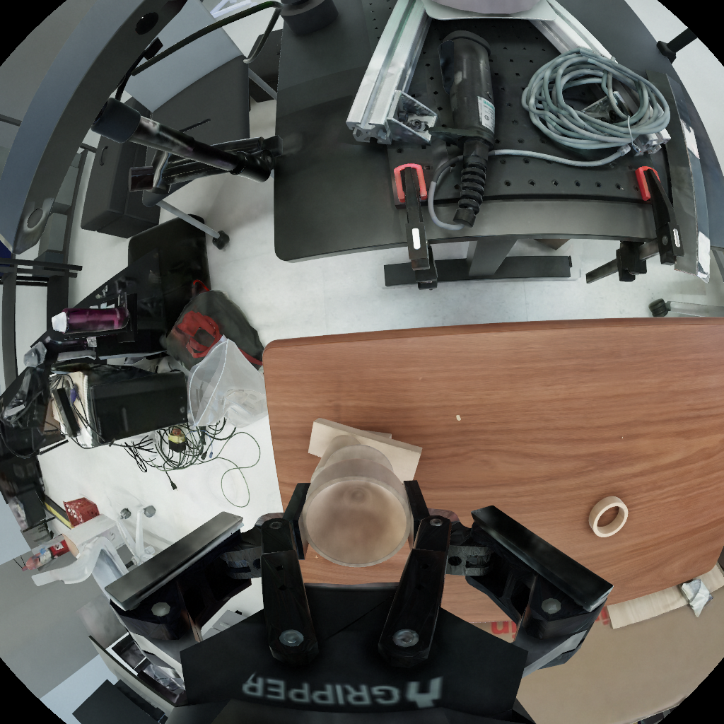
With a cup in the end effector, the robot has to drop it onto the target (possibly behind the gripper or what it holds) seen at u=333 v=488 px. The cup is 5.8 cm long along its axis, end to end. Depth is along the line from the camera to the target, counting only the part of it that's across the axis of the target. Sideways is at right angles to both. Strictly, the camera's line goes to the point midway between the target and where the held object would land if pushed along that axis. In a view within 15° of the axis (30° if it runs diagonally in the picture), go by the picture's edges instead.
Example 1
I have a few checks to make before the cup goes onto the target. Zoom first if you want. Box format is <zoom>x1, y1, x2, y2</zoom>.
<zoom>260, 370, 470, 580</zoom>
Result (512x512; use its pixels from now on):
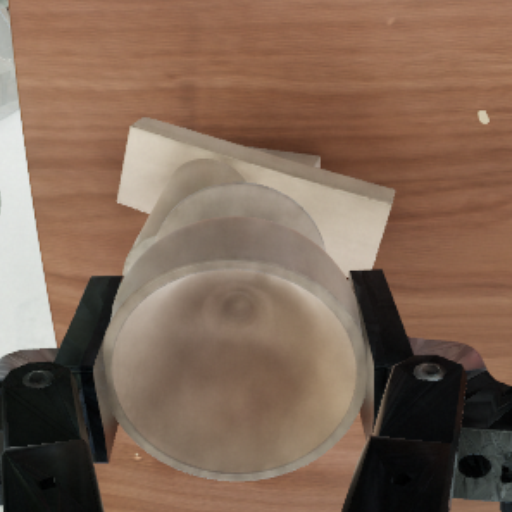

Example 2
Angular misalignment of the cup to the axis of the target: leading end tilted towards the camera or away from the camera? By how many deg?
11.5° away

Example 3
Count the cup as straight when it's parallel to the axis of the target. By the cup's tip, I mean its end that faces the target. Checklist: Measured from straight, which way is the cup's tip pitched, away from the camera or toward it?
The tip is pitched 11.5° away from the camera.

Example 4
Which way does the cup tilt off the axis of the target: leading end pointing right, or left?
Left

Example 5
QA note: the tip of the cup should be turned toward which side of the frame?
Right

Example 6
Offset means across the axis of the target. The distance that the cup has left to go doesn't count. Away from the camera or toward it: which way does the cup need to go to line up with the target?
away

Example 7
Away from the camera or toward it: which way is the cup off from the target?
toward

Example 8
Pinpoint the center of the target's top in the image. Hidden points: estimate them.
(177, 288)

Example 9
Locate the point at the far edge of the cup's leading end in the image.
(195, 324)

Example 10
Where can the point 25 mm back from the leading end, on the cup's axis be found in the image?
(237, 303)

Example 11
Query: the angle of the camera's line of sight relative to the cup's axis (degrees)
21.4

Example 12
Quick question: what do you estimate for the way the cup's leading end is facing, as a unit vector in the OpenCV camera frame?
[0.01, -0.02, 1.00]

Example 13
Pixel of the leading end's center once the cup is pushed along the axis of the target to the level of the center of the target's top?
(245, 251)

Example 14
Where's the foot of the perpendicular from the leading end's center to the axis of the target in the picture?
(170, 297)
